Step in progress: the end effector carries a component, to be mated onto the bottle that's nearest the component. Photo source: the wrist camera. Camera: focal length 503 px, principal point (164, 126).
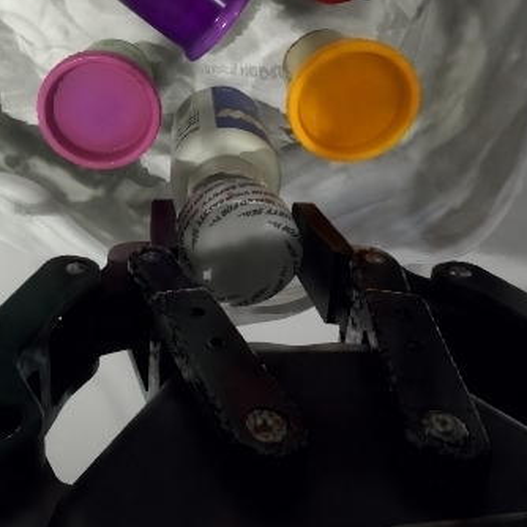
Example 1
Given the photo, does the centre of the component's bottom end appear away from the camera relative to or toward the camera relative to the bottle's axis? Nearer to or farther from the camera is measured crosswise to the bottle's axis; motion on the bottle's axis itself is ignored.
toward
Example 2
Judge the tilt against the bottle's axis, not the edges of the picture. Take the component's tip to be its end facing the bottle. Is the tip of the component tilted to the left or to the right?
The tip is tilted to the left.
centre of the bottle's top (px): (229, 209)
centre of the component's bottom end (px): (231, 225)
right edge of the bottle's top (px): (274, 204)
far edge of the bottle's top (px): (234, 245)
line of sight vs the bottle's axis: 33°
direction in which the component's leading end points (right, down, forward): [-0.03, -0.37, 0.93]
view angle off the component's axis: 34°
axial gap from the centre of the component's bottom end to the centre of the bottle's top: 17.4 mm
